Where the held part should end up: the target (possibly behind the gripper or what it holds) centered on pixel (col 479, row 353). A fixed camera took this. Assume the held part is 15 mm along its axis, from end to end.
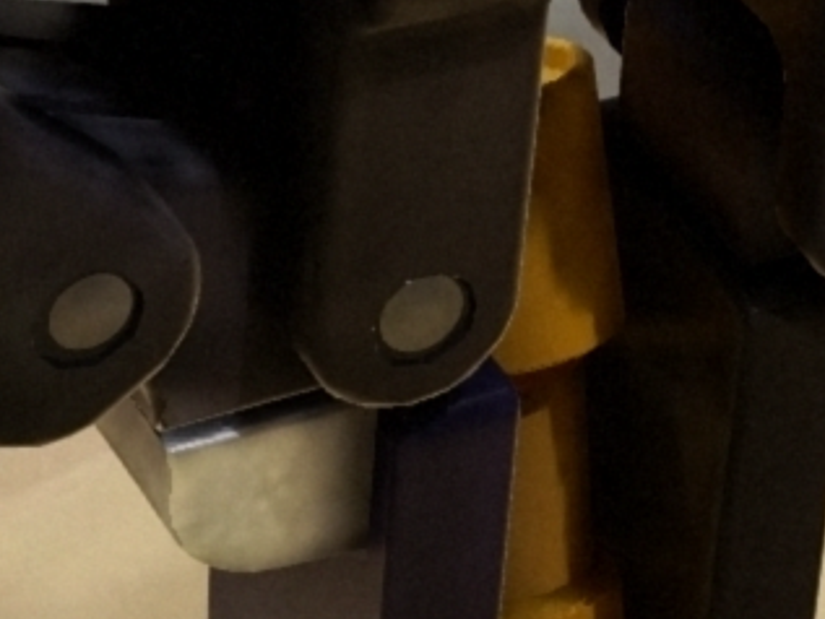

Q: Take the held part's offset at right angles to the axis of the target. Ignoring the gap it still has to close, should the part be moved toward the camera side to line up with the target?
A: No
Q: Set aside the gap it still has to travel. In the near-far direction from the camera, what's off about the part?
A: It's too near the camera.
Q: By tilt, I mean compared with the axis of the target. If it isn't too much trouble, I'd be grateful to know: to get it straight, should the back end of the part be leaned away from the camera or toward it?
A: Toward
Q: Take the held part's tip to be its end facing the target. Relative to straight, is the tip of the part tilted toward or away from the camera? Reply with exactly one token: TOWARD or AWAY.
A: TOWARD
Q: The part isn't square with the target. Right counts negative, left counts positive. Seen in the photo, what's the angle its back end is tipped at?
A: 4°
